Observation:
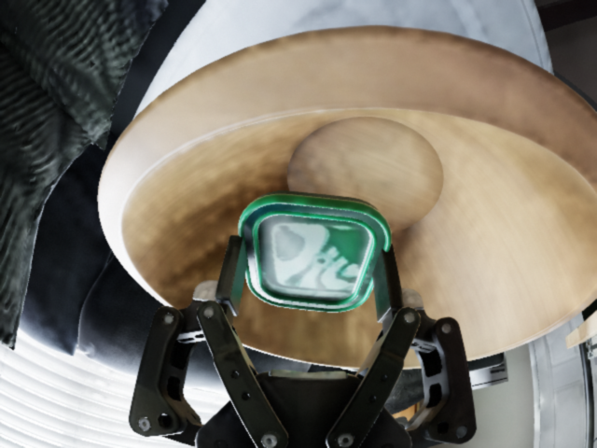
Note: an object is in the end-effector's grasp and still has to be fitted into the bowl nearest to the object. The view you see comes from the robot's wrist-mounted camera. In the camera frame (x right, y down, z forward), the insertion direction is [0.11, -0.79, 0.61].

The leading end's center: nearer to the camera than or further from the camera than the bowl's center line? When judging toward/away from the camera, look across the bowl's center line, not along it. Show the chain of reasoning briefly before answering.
Leading end at (312, 257), bowl at (357, 265)
Gap along the axis ≈ 13.6 mm
Pushed straight in, it lands at (313, 237)
Its miss has a component of 27.1 px nearer to the camera
Scale that way ≈ 0.8 px/mm
Offset = 27.1 / 0.8 = 33.9 mm
Final answer: Nearer

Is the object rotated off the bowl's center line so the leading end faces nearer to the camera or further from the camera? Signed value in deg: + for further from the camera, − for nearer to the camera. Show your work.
Leading end at (312, 257)
10 mm back along its center line: (310, 270)
If it were straight, that would be at (310, 272)
The difference has a component of 1.7 px nearer to the camera
At about 0.85 px/mm, that's 1.7 / 0.85 = 2.0 mm
Its tail end leans asin(2.0 / 10) = 12° that way, so its leading end points further from the camera
Final answer: 12

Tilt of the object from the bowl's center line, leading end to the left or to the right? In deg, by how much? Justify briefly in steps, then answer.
Leading end at (312, 257)
10 mm back along its center line: (310, 270)
If it were straight, that would be at (310, 272)
The difference has a component of 0.3 px to the right
At about 1.81 px/mm, that's 0.3 / 1.81 = 0.2 mm
Its tail end leans asin(0.2 / 10) = 1° that way, so its leading end points to the left
Final answer: Left, 1 degree

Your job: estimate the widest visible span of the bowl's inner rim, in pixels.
347 px

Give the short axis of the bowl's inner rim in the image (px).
223 px

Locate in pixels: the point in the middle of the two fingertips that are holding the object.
(310, 237)

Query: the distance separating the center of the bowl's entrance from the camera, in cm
18.4 cm

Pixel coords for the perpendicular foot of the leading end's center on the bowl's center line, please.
(357, 283)
